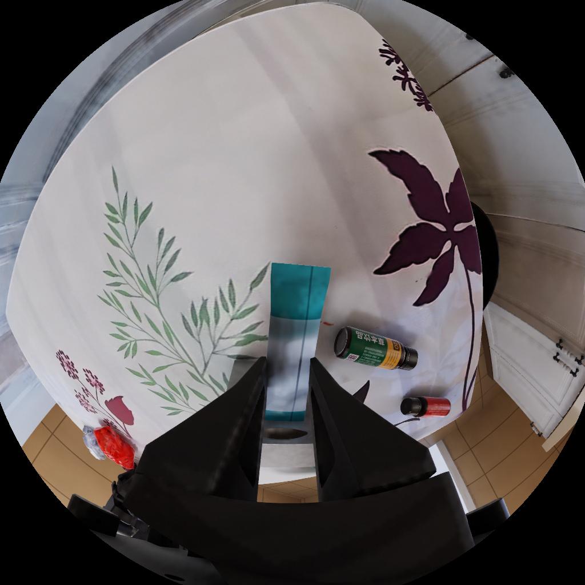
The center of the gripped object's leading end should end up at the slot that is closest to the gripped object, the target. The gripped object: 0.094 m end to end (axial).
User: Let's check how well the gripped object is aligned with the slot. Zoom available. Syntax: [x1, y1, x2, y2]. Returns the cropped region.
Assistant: [180, 270, 370, 460]
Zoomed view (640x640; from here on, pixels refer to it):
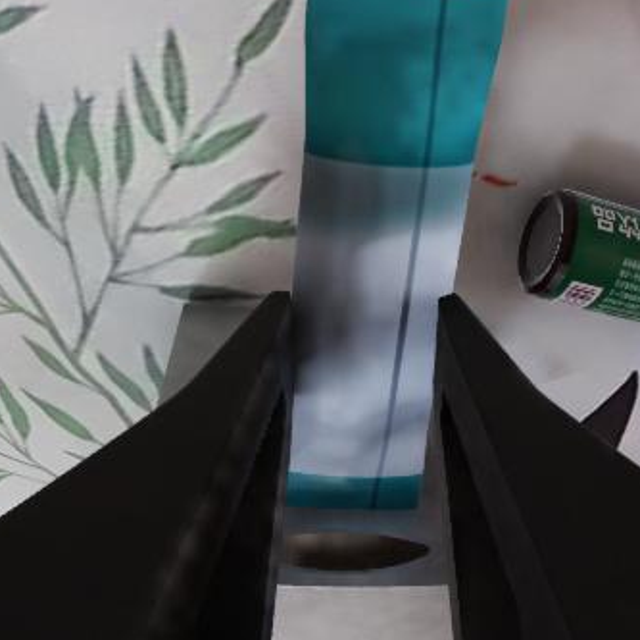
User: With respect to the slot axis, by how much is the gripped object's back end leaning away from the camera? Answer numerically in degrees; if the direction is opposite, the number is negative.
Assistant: 4
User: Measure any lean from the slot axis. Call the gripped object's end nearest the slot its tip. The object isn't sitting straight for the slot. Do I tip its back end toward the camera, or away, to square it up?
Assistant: Toward
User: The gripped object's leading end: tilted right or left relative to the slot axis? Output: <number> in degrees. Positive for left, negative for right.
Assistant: 2
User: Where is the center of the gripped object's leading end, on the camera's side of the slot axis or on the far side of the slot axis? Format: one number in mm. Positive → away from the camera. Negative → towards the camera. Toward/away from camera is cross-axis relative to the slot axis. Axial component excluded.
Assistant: 10
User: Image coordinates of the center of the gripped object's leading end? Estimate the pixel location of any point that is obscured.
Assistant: [347, 507]
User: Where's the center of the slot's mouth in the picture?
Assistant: [342, 551]
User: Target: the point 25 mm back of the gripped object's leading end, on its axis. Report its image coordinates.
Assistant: [359, 411]
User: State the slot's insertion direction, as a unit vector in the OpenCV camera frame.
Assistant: [-0.08, 0.94, 0.34]
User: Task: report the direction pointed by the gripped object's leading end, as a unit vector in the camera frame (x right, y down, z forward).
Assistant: [-0.10, 0.96, 0.27]
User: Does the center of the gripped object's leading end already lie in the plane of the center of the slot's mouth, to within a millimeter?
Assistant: yes
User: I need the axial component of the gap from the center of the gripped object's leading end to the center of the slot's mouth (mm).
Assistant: 1
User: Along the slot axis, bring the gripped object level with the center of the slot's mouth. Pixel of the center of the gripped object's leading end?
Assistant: [347, 510]
